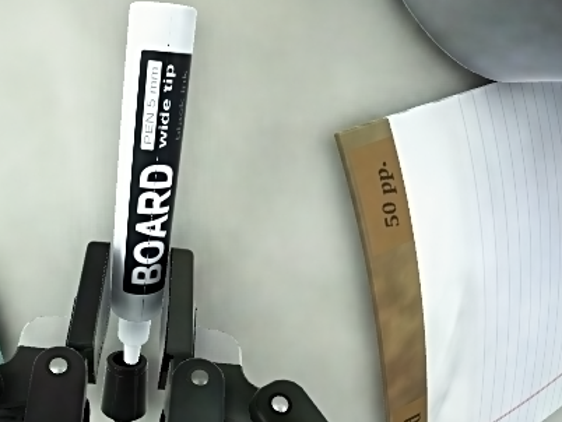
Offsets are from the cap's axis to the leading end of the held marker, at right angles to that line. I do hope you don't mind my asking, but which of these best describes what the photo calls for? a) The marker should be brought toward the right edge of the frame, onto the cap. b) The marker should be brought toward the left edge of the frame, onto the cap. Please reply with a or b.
b
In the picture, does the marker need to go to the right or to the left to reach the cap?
It needs to go to the left.
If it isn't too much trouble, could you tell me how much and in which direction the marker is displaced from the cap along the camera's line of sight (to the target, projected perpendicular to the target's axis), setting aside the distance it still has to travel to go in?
5.9 mm toward the camera
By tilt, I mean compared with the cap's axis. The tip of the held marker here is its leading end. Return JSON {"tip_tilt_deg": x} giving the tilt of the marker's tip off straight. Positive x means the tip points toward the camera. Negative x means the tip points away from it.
{"tip_tilt_deg": -13}
